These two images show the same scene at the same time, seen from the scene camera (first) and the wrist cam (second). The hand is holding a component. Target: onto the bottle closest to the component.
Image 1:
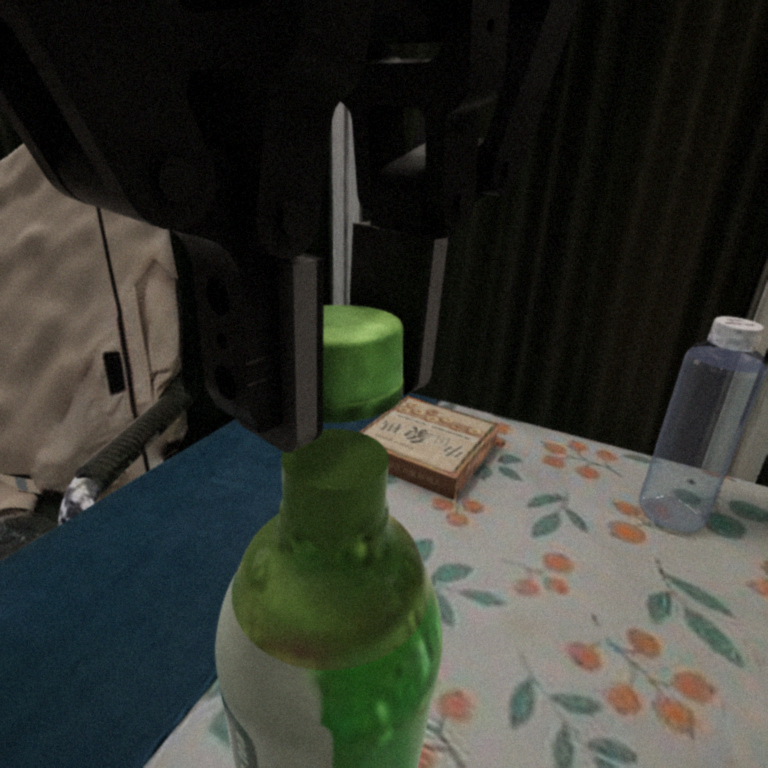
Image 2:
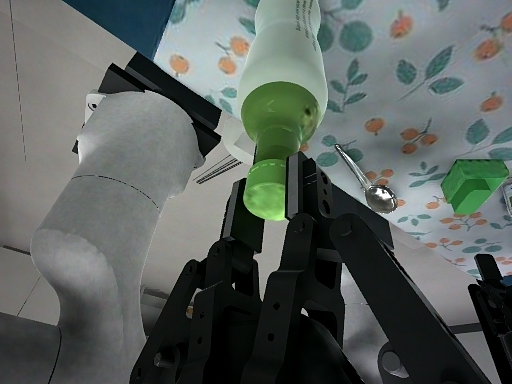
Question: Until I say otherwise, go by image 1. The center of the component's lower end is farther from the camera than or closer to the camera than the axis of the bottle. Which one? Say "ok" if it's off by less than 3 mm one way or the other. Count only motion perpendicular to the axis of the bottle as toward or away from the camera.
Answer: ok
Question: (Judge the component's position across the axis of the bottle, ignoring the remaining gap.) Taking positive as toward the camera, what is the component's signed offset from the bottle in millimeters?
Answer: -2.0 mm
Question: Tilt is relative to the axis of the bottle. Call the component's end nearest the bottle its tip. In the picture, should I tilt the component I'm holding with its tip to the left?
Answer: Yes
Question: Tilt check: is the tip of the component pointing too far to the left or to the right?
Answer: right
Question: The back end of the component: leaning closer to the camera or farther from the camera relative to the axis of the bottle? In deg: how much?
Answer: 3° farther
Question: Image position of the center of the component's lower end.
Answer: (336, 392)
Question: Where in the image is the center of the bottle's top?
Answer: (335, 456)
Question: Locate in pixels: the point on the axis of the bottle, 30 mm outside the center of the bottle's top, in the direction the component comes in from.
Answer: (337, 336)
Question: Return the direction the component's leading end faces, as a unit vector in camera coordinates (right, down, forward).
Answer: [-0.01, 0.92, 0.39]
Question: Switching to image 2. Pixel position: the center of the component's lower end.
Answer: (275, 179)
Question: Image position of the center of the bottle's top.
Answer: (276, 161)
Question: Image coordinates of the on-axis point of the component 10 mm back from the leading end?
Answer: (273, 193)
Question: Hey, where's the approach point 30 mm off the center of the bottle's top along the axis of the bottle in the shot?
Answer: (273, 203)
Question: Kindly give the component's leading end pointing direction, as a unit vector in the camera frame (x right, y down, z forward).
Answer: [0.14, -0.75, 0.65]
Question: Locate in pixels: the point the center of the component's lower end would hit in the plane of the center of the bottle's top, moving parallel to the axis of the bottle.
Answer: (277, 158)
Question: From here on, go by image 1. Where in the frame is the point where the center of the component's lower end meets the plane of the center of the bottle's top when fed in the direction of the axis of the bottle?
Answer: (335, 451)
